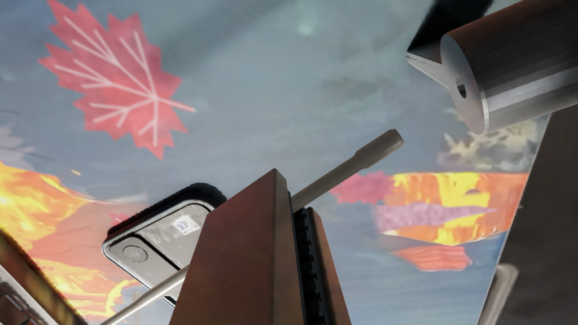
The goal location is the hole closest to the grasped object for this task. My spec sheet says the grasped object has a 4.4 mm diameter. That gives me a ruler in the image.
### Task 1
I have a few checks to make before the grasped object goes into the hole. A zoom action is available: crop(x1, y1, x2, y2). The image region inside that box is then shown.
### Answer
crop(220, 5, 540, 325)
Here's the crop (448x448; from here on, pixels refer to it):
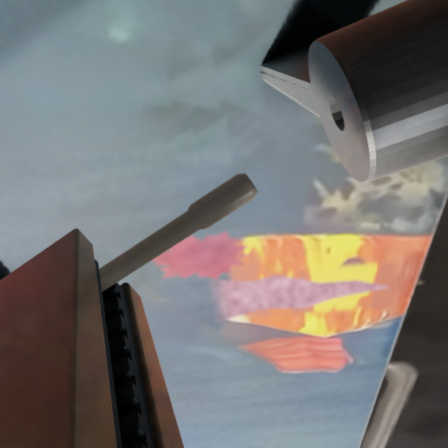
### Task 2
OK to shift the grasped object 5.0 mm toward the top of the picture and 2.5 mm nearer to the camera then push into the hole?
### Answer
No. Swing the grasped object's back end 14° toward the top of the picture and 2° further from the camera, pivoting on its leading end. Then make that move, and slide it straight in.
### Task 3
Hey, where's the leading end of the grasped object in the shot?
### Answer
(251, 182)
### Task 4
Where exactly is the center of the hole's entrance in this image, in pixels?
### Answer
(336, 113)
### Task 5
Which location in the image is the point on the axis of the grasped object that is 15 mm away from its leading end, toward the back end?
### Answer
(165, 238)
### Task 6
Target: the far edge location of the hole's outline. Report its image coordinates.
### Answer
(332, 115)
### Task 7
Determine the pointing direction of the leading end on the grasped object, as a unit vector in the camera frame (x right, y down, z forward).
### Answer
[0.80, -0.55, -0.24]
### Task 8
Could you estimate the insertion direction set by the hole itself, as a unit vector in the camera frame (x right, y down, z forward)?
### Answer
[0.90, -0.33, -0.28]
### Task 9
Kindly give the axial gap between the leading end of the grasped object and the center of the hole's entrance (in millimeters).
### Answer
12.9 mm
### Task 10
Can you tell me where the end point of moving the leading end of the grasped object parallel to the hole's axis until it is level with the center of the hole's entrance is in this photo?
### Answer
(344, 149)
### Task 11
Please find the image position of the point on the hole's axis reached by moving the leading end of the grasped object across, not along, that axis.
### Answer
(240, 149)
